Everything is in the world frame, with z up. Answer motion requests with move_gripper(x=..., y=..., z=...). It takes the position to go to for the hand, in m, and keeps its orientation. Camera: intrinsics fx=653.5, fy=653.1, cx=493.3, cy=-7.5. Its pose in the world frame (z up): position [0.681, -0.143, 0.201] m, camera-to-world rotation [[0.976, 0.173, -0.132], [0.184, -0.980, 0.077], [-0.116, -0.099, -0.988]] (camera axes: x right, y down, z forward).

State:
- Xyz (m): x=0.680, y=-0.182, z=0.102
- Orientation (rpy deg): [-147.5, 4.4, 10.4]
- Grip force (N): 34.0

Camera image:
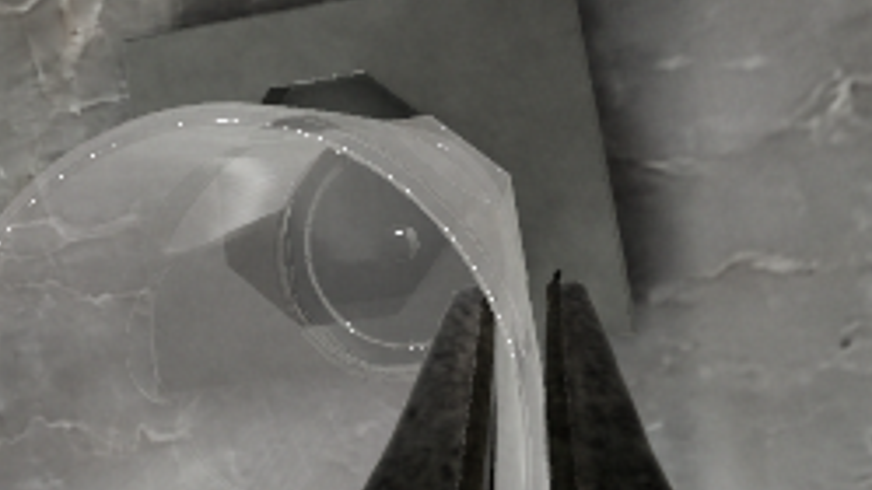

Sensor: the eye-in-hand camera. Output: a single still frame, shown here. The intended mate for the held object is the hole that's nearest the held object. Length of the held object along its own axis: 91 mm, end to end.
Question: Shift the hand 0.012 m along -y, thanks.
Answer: move_gripper(x=0.680, y=-0.194, z=0.102)
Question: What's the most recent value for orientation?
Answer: [-147.5, 4.4, 10.4]
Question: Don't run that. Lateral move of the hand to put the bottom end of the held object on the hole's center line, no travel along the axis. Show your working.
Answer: Now at x=0.680, y=-0.182, z=0.102
Move by x=-0.021, y=0.007, z=0.000
x: 0.680 - 0.021 = 0.659
y: -0.182 + 0.007 = -0.175
z: 0.102 + 0.000 = 0.102
=> move_gripper(x=0.659, y=-0.175, z=0.102)
